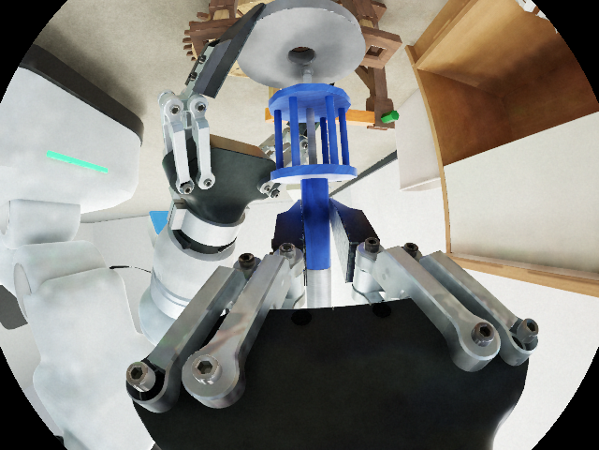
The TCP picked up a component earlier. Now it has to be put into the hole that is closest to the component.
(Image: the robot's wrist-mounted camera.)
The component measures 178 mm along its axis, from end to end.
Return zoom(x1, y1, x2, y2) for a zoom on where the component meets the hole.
zoom(250, 30, 350, 130)
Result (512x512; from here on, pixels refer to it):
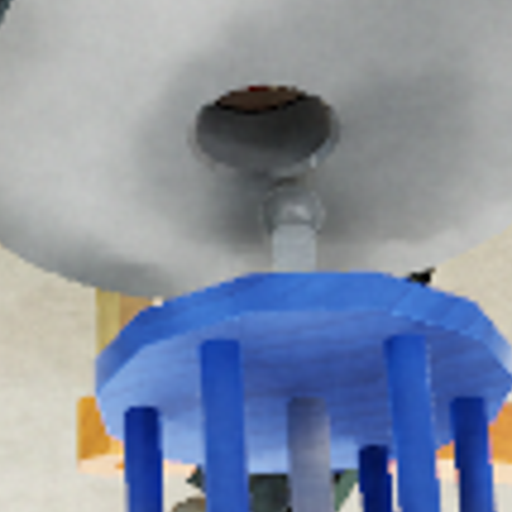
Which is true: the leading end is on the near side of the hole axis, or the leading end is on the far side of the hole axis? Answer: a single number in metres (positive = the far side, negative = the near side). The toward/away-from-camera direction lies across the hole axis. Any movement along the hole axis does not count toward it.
+0.0094
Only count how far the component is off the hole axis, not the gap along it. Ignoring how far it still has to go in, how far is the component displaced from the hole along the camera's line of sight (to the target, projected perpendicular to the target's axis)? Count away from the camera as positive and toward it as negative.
+9.4 mm
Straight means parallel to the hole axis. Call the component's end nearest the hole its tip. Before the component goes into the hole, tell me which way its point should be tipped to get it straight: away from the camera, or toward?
Away
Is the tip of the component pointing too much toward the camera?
Yes
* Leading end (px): [289, 190]
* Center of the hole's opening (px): [264, 134]
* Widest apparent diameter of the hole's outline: 144 px
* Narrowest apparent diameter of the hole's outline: 89 px
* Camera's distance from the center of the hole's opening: 15.1 cm
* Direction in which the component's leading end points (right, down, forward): [-0.05, -0.99, -0.11]
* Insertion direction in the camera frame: [-0.08, -1.00, 0.00]
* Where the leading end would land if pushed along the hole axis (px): [287, 178]
